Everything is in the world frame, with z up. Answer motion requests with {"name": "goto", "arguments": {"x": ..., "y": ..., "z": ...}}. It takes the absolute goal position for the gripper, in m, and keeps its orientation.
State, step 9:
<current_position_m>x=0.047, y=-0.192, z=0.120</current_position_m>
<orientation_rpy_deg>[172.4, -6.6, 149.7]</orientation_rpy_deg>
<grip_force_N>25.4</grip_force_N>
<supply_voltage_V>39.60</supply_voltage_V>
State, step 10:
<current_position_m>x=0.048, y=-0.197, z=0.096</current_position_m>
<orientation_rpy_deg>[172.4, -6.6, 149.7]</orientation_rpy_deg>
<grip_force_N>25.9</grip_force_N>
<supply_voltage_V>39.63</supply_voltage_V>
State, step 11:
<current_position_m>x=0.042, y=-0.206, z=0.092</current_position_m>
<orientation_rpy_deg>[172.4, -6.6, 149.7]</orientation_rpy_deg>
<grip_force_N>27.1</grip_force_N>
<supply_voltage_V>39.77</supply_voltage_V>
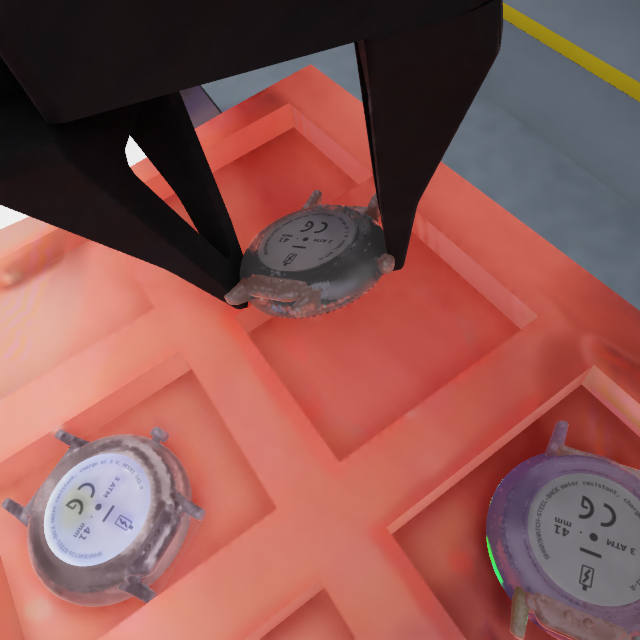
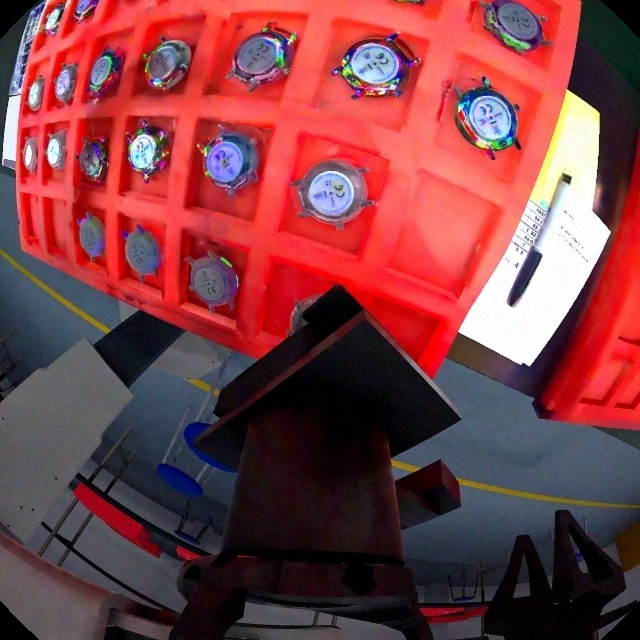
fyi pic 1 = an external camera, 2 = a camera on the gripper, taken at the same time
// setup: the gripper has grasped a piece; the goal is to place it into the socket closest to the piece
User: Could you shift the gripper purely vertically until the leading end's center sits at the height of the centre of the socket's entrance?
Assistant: {"name": "goto", "arguments": {"x": 0.042, "y": -0.206, "z": 0.082}}
